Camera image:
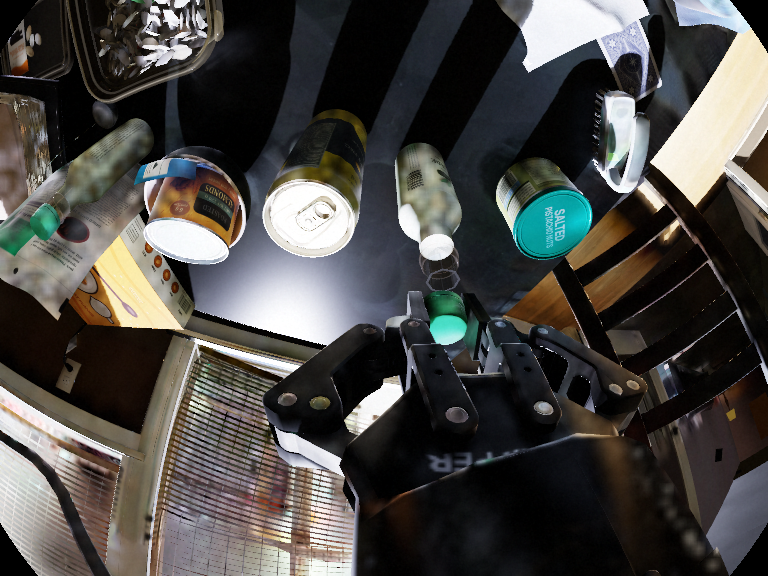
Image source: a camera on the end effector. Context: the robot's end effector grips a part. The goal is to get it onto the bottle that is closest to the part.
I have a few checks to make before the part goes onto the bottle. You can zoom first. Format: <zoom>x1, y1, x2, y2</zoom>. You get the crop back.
<zoom>370, 240, 490, 360</zoom>
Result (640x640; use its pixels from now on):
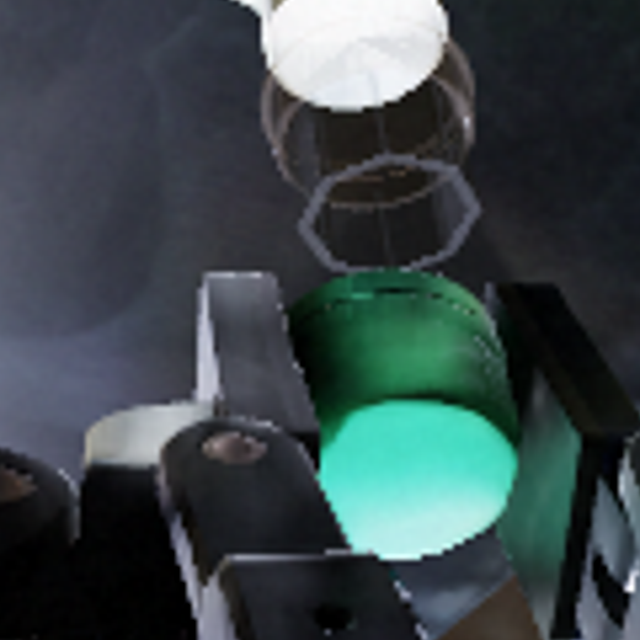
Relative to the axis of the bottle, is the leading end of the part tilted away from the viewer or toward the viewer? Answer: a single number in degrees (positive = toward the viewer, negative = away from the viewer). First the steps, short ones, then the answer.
Leading end at (378, 358)
10 mm back along its center line: (390, 427)
If it were straight, that would be at (390, 436)
The difference has a component of 8.1 px toward the viewer
At about 5.69 px/mm, that's 8.1 / 5.69 = 1.4 mm
Its rear end leans asin(1.4 / 10) = 8° that way, so its leading end points away from the viewer
Answer: -8
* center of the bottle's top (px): (388, 218)
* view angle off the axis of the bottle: 48°
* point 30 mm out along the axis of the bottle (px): (426, 437)
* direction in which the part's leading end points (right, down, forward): [0.02, -0.64, 0.77]
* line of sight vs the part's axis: 44°
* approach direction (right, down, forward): [-0.01, -0.74, 0.67]
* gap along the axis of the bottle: 19.0 mm
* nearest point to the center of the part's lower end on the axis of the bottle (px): (412, 351)
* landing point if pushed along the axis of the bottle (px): (357, 225)
